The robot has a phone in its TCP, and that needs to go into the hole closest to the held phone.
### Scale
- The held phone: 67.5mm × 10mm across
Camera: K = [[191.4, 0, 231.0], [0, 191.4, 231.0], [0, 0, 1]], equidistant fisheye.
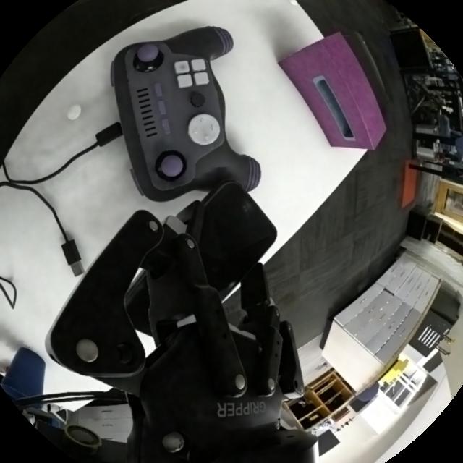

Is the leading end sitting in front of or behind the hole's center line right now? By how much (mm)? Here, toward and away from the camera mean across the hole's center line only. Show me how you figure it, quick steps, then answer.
Leading end at (256, 206), hole at (336, 110)
Gap along the axis ≈ 138.8 mm
Pushed straight in, it lands at (343, 110)
Its miss has a component of 4.7 px toward the viewer
Scale that way ≈ 0.64 px/mm
Offset = 4.7 / 0.64 = 7.3 mm
Answer: 7.3 mm in front
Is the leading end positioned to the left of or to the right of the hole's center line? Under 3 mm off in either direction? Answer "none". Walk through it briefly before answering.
Leading end at (256, 206), hole at (336, 110)
Gap along the axis ≈ 138.8 mm
Pushed straight in, it lands at (343, 110)
Its miss has a component of 5.5 px to the right
Scale that way ≈ 0.98 px/mm
Offset = 5.5 / 0.98 = 5.6 mm
Answer: right
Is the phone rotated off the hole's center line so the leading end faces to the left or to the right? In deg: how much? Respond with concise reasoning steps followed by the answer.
Leading end at (256, 206)
50 mm back along its center line: (212, 255)
If it were straight, that would be at (212, 254)
The difference has a component of 0.8 px to the right
At about 1.34 px/mm, that's 0.8 / 1.34 = 0.6 mm
Its back end leans asin(0.6 / 50) = 1° that way, so its leading end points to the left
Answer: 1° left
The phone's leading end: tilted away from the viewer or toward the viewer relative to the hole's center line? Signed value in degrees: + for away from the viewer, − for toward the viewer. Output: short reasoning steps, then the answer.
If it were straight, the phone would be seen about 80° from end-on
It's seen about 74° from end-on
Its back end leans 80 - 74 = 6° toward the viewer, so its leading end points away from the viewer
Answer: 6
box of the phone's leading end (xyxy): [230, 178, 279, 230]
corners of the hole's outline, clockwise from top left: (314, 82), (324, 79), (354, 137), (344, 137)
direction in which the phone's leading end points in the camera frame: [0.66, -0.75, 0.09]
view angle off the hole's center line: 43°
